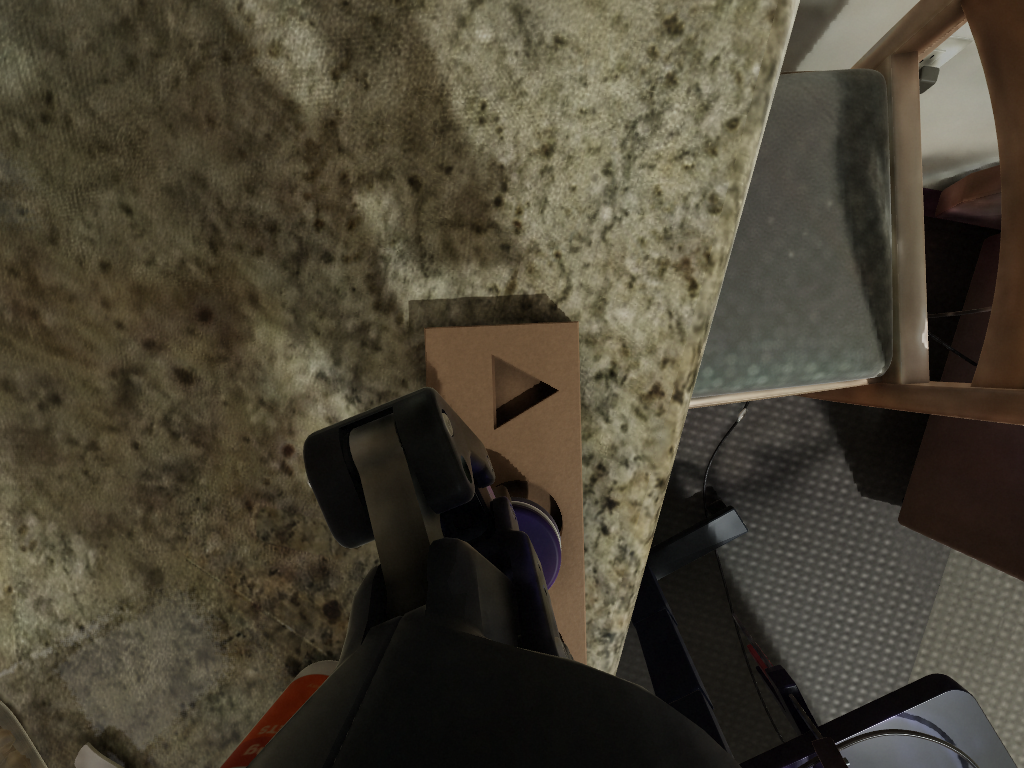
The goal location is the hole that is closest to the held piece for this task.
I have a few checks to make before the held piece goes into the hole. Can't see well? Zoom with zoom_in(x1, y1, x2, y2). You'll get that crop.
zoom_in(420, 440, 610, 630)
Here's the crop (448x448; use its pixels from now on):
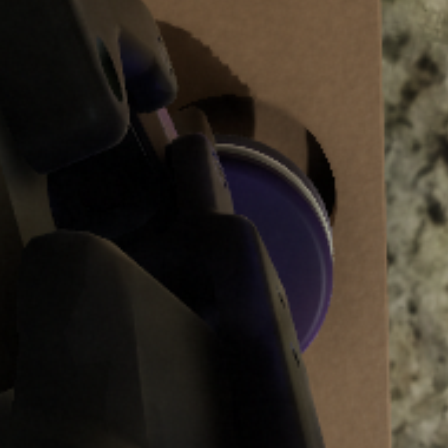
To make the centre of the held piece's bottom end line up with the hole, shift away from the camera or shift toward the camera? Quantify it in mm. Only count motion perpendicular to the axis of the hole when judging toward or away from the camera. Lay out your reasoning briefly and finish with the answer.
Leading end at (222, 241), hole at (232, 197)
Gap along the axis ≈ 14.2 mm
Pushed straight in, it lands at (229, 211)
Its miss has a component of 14.3 px away from the camera
Scale that way ≈ 4.96 px/mm
Offset = 14.3 / 4.96 = 2.9 mm
Answer: toward, 2.9 mm
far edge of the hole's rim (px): (208, 294)
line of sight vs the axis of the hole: 22 deg
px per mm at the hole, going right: 5.1
